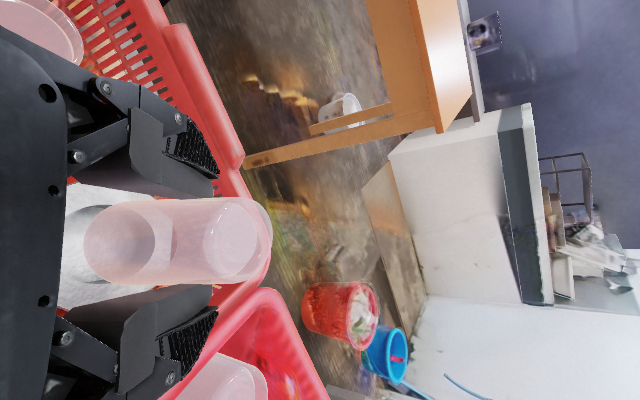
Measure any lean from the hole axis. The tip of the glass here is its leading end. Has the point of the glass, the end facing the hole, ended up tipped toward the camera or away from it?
Toward the camera

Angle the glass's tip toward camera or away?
away

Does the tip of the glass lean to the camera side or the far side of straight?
It leans to the camera side, by 10°.

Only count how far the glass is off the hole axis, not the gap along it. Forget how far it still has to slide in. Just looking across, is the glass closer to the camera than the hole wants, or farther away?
farther away
